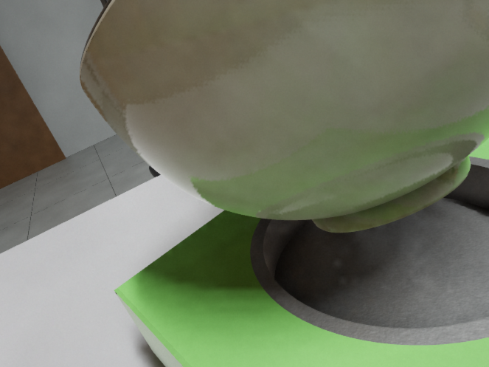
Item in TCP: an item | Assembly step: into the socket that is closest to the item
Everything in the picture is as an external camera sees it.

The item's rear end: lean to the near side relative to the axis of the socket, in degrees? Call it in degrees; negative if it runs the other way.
-14
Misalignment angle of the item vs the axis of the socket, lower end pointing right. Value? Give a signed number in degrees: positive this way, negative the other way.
+16
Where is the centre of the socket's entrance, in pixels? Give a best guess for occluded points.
(388, 223)
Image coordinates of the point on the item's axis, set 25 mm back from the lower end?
(346, 114)
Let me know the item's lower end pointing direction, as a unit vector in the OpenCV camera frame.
[0.49, 0.86, 0.15]
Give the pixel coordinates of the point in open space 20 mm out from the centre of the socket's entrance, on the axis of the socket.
(381, 163)
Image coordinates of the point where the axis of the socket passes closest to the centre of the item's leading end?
(385, 195)
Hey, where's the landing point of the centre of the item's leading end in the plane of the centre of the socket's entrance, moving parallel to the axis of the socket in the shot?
(389, 223)
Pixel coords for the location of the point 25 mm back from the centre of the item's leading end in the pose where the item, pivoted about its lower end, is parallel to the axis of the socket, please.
(376, 110)
